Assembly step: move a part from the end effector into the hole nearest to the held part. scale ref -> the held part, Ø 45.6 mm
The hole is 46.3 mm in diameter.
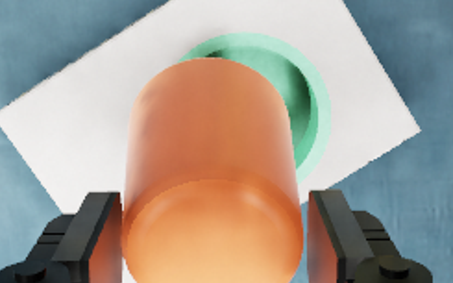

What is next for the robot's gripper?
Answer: Swing the part's rear end 14.9° toward the top of the picture, pivoting on its leading end. Shift the part 10.6 mm to the right and 1.1 mm toward the bottom of the picture. Then slide it straight in.
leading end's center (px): (209, 130)
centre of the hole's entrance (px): (244, 119)
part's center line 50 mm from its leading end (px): (207, 243)
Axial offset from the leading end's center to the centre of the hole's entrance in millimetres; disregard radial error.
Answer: Can't tell exactly from nearly end-on: about 8 to 30 mm. A look from the side would help.
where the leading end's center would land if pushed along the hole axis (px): (209, 116)
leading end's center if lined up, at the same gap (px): (246, 134)
